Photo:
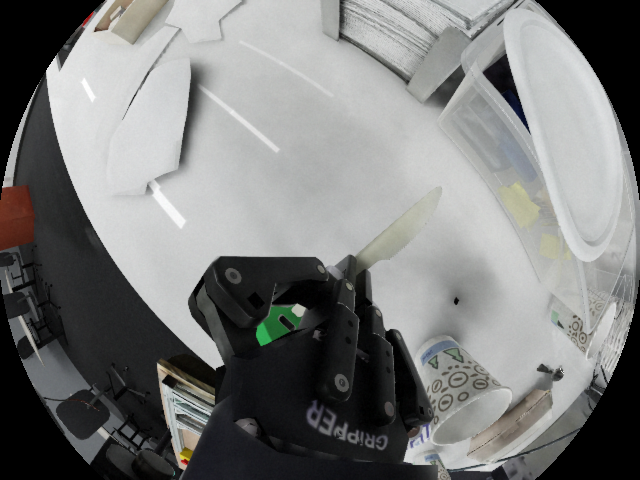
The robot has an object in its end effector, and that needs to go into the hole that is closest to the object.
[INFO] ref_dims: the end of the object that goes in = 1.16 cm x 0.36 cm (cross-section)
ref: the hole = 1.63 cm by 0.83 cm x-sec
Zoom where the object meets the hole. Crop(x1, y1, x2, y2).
crop(230, 270, 330, 370)
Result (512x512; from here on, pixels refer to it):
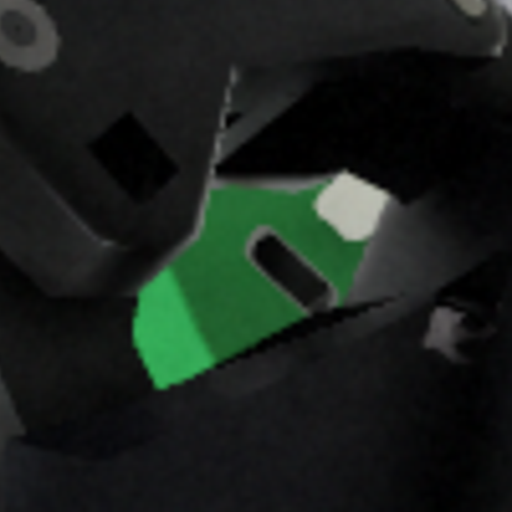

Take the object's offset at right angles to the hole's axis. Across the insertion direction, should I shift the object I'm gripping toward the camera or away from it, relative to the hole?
I should shift it toward the camera.

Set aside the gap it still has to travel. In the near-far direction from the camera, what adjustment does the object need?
Move it nearer the camera.

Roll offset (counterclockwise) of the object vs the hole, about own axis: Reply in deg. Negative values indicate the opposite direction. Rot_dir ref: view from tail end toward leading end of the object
2

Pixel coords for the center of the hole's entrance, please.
(292, 274)

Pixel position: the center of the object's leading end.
(333, 221)

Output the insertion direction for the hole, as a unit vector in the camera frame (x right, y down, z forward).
[-0.67, 0.65, 0.37]

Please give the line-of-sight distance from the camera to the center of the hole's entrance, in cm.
19.4 cm

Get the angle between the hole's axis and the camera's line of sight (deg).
48°

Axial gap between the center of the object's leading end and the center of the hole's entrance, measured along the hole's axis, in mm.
9.7 mm

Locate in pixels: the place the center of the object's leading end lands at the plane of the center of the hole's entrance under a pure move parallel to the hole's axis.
(298, 247)

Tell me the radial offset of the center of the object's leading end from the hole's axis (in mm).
6.1 mm
